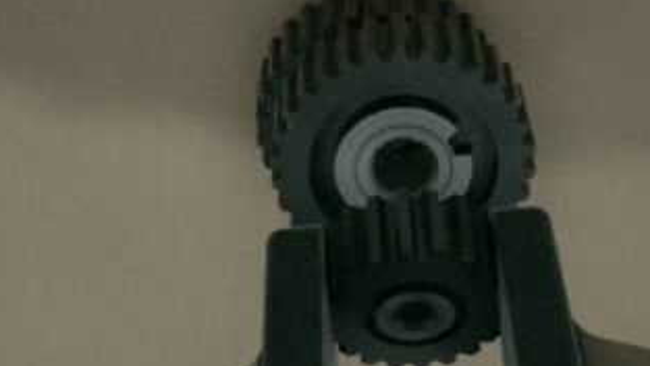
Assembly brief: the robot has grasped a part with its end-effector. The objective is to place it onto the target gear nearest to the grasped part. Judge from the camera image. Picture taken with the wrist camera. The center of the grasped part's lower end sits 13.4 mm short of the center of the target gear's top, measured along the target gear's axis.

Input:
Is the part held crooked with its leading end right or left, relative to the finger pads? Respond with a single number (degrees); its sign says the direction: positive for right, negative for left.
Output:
-1
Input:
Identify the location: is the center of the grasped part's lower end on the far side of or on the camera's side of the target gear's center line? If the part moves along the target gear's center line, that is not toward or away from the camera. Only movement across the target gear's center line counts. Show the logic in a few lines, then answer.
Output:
Leading end at (409, 250), target gear at (402, 168)
Gap along the axis ≈ 13.4 mm
Pushed straight on, it lands at (404, 192)
Its miss has a component of 23.6 px away from the camera
Scale that way ≈ 7.04 px/mm
Offset = 23.6 / 7.04 = 3.4 mm
Answer: Far side
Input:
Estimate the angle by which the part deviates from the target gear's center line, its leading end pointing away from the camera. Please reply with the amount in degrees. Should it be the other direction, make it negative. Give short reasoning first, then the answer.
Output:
If it were straight, the part would be seen about 32° from end-on
It's seen about 51° from end-on
Its rear end leans 51 - 32 = 19° away from the camera, so its leading end points towards the camera
Answer: -19
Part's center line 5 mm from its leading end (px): (412, 283)
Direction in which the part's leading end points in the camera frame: [-0.02, -0.77, 0.64]
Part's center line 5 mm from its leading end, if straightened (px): (411, 273)
